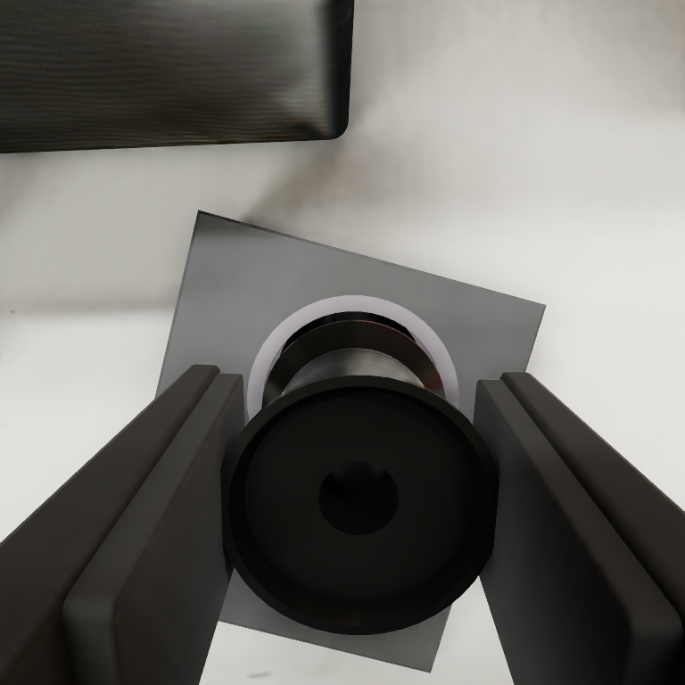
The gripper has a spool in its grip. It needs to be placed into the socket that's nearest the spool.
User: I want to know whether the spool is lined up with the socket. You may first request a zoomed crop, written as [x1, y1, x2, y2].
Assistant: [120, 200, 480, 560]
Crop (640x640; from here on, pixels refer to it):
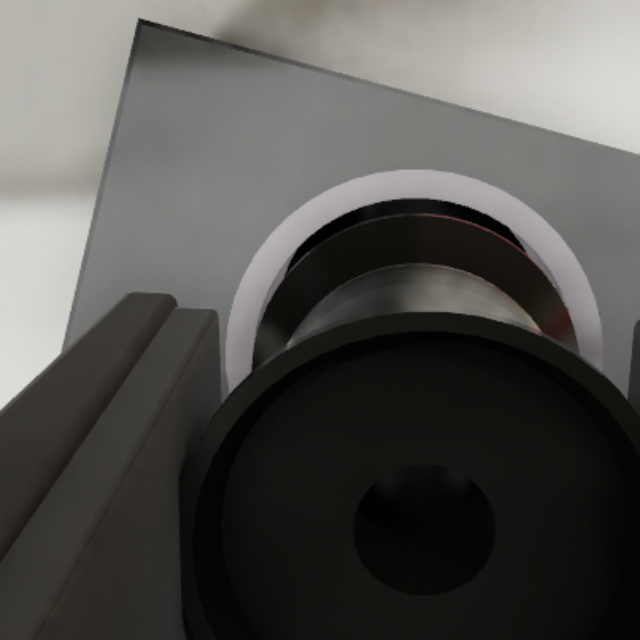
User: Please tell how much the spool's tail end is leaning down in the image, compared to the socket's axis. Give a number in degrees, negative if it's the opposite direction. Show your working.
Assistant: Leading end at (415, 373)
30 mm back along its center line: (424, 523)
If it were straight, that would be at (426, 487)
The difference has a component of 37.2 px down in the image
At about 14.72 px/mm, that's 37.2 / 14.72 = 2.5 mm
Its tail end leans asin(2.5 / 30) = 5° that way, so its leading end points up in the image
=> 5
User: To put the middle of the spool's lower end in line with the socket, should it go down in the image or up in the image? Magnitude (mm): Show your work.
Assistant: Leading end at (415, 373), socket at (414, 358)
Gap along the axis ≈ 2.9 mm
Pushed straight in, it lands at (415, 365)
Its miss has a component of 7.5 px down in the image
Scale that way ≈ 9.93 px/mm
Offset = 7.5 / 9.93 = 0.8 mm
=> 0.8 mm up
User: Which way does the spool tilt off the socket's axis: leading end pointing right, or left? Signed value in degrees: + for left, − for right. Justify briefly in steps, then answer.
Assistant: Leading end at (415, 373)
30 mm back along its center line: (424, 523)
If it were straight, that would be at (426, 487)
The difference has a component of 2.6 px left
At about 15.37 px/mm, that's 2.6 / 15.37 = 0.2 mm
Its tail end leans asin(0.2 / 30) = 0° that way
=> 0
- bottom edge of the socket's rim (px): (414, 512)
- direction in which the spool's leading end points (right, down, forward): [0.00, -0.21, 0.98]
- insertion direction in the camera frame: [0.00, -0.12, 0.99]
